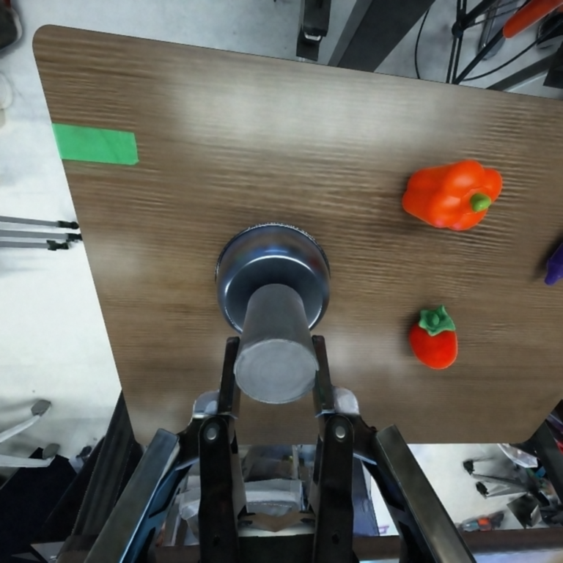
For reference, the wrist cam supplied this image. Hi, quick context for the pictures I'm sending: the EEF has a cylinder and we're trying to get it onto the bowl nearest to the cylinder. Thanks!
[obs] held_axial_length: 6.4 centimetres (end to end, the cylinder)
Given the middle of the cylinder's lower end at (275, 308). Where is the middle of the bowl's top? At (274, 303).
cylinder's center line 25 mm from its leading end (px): (275, 328)
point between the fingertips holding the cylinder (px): (276, 339)
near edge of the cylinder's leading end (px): (274, 283)
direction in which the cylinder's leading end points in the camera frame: [-0.03, -0.39, 0.92]
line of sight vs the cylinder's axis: 30°
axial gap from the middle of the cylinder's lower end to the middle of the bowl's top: 15.2 mm
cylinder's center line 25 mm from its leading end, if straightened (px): (276, 327)

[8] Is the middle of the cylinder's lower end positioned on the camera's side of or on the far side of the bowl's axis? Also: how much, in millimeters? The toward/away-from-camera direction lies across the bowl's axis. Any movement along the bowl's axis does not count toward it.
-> 3.5 mm to the camera's side

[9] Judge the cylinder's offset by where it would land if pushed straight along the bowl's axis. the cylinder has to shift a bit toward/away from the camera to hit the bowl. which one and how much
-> away, 3.5 mm

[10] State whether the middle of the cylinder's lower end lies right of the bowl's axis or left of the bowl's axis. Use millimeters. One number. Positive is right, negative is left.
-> 0.5
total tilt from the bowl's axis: 1°
